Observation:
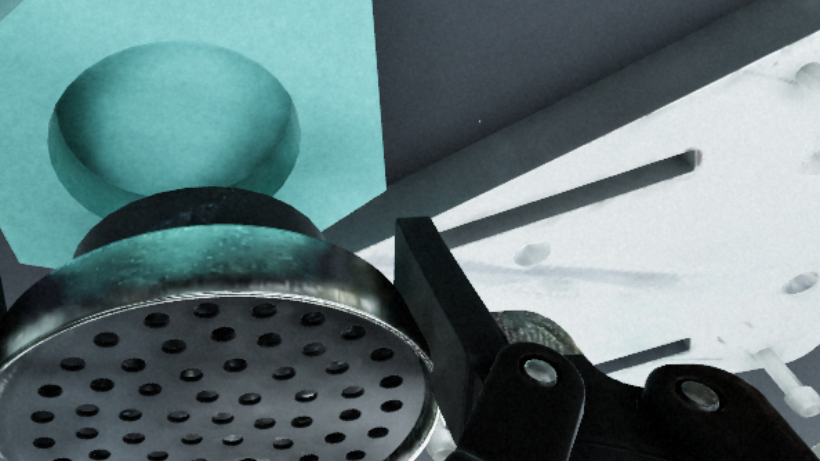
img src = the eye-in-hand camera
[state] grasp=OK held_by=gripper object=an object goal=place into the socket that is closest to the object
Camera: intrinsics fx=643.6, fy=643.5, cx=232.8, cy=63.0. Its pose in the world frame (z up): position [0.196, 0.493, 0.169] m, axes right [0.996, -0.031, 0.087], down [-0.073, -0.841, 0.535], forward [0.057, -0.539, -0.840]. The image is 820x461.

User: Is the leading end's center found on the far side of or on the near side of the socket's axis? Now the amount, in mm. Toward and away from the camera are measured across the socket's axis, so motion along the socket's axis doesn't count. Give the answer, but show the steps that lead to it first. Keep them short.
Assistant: Leading end at (201, 278), socket at (176, 147)
Gap along the axis ≈ 31.7 mm
Pushed straight in, it lands at (196, 186)
Its miss has a component of 39.8 px to the far side
Scale that way ≈ 2.77 px/mm
Offset = 39.8 / 2.77 = 14.4 mm
Answer: 14.4 mm to the far side

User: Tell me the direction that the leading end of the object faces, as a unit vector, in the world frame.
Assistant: [0.00, 0.02, -1.00]

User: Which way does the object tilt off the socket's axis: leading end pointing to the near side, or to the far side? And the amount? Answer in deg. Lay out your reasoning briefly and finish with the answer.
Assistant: Leading end at (201, 278)
30 mm back along its center line: (209, 403)
If it were straight, that would be at (208, 401)
The difference has a component of 2.0 px to the far side
At about 2.81 px/mm, that's 2.0 / 2.81 = 0.7 mm
Its back end leans asin(0.7 / 30) = 1° that way, so its leading end points to the near side
Answer: 1° to the near side

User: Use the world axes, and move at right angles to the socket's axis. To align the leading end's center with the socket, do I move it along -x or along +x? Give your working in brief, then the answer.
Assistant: Move right ≈ -5.0 mm, along [1.00, -0.04, 0.00]
Move to the far side ≈ -14.4 mm, along [-0.04, -1.00, 0.00]
x: -5.0 × 1.0 + -14.4 × -0.04 = -4.4 mm
Answer: -x

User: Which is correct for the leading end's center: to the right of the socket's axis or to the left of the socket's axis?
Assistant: Right

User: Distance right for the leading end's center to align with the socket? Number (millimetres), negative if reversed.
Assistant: -5.0
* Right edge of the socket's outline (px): (300, 140)
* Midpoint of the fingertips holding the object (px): (201, 239)
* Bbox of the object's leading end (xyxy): [69, 185, 330, 353]
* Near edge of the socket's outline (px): (171, 38)
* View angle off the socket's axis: 40°
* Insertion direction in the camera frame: [-0.09, -0.54, 0.84]
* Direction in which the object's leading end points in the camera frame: [-0.09, -0.56, 0.83]
